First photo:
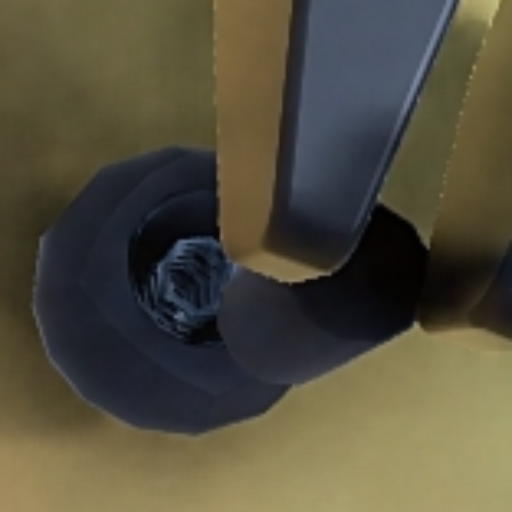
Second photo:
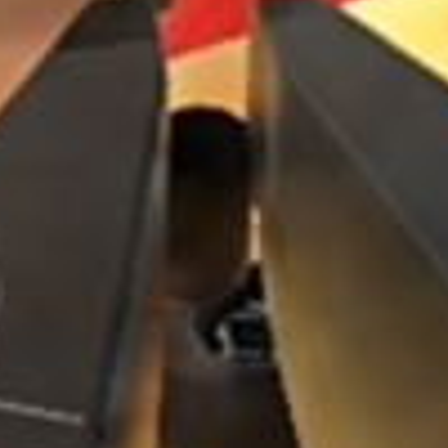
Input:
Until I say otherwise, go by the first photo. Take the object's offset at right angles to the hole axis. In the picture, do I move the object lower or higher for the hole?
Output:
Move it higher in the picture.
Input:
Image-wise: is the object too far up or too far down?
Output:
Too far down
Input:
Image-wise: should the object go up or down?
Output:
Up
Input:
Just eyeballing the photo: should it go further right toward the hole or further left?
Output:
It should go further left.
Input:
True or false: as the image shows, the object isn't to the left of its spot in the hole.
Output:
True
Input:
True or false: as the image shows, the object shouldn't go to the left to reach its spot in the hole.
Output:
False
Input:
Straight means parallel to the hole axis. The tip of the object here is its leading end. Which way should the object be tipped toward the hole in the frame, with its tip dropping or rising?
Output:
rising
